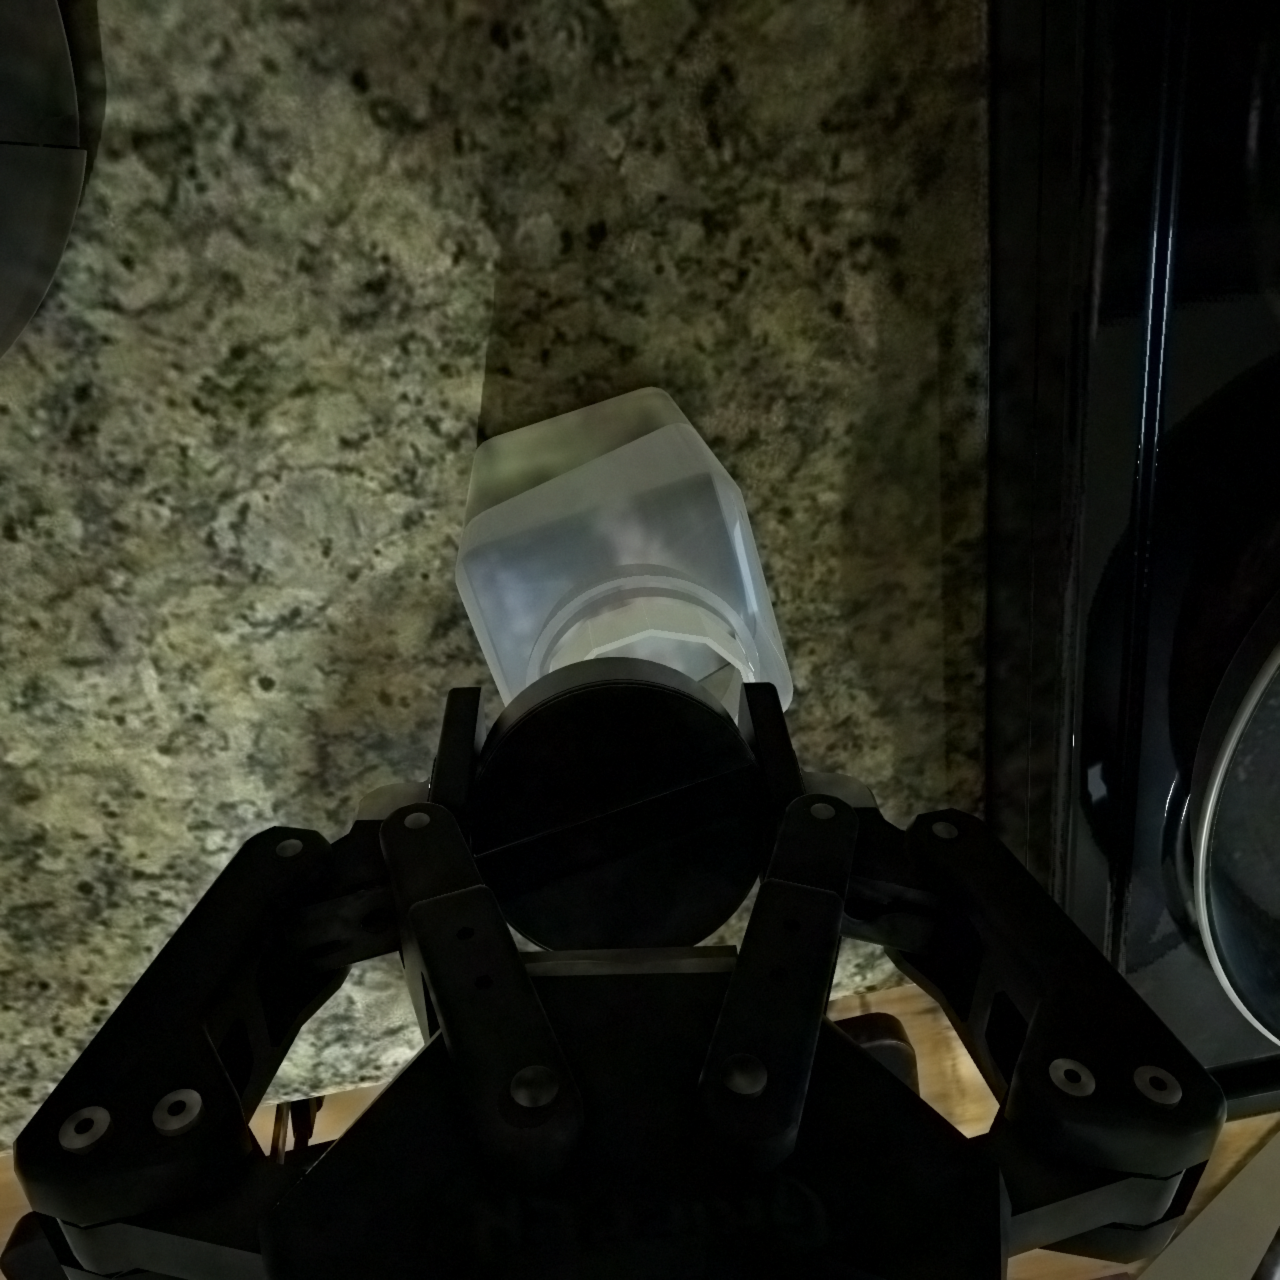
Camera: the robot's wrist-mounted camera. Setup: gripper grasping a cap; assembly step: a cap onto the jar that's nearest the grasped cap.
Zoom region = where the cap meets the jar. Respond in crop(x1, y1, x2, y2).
crop(350, 520, 910, 1080)
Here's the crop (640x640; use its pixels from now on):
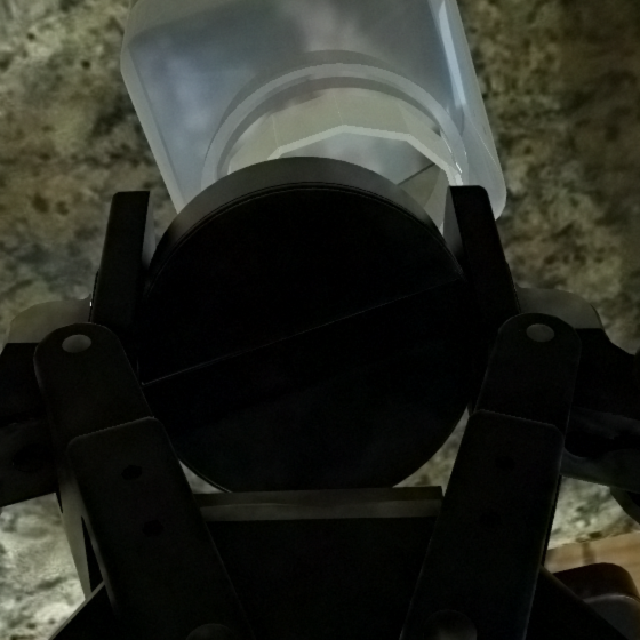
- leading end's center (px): (301, 307)
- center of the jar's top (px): (350, 243)
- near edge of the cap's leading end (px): (268, 158)
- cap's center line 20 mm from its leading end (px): (309, 356)
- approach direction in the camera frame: [-0.11, -0.40, 0.91]
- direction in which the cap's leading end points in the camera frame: [-0.09, -0.23, 0.97]
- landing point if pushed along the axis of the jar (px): (293, 253)
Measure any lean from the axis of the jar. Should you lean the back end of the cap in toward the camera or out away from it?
away
